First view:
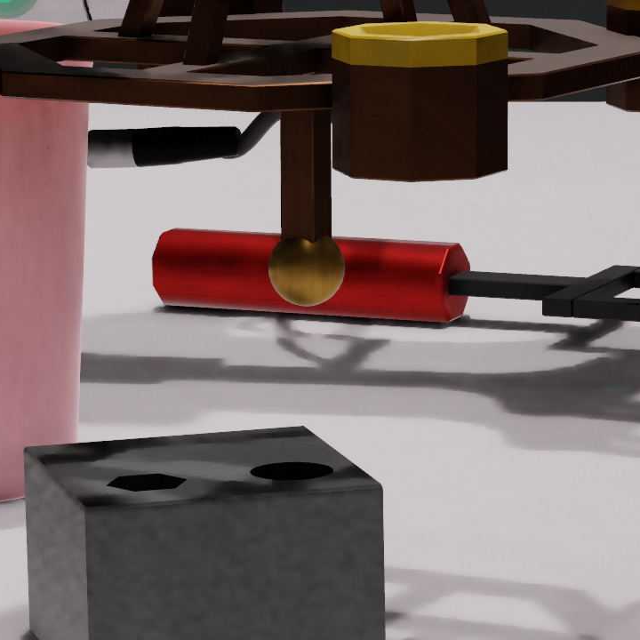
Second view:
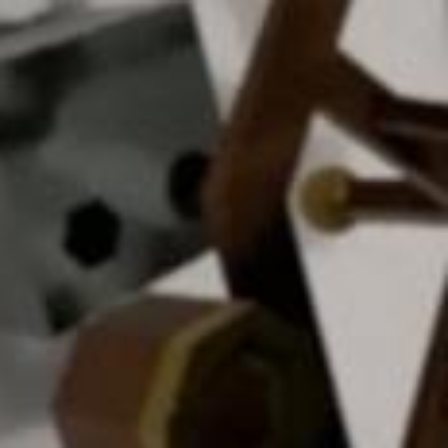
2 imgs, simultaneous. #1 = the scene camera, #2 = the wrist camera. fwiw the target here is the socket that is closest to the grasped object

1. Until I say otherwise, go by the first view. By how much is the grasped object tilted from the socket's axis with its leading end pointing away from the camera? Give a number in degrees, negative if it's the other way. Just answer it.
-1
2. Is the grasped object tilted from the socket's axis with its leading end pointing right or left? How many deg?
left, 1°
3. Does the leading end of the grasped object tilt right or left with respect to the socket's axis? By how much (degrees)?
left, 1°
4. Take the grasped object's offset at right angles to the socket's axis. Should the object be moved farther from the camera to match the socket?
Yes
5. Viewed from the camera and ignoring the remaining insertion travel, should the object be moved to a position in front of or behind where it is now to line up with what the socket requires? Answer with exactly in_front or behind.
behind
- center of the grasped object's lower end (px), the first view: [306, 305]
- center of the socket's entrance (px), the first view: [291, 471]
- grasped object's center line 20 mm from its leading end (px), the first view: [305, 178]
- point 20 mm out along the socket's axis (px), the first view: [289, 347]
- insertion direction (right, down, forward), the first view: [0.03, 0.98, 0.21]
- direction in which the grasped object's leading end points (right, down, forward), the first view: [0.01, 0.98, 0.19]
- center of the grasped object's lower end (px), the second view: [307, 199]
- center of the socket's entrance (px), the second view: [193, 185]
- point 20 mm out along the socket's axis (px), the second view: [267, 188]
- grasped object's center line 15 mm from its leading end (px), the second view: [372, 201]
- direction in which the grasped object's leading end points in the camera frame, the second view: [-0.76, 0.03, 0.65]
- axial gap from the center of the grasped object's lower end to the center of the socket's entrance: 26.9 mm
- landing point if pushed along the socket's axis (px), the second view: [206, 193]
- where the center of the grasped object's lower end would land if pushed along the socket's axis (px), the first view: [310, 473]
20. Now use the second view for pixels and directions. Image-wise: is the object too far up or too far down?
Too far down
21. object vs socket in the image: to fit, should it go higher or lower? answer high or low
high
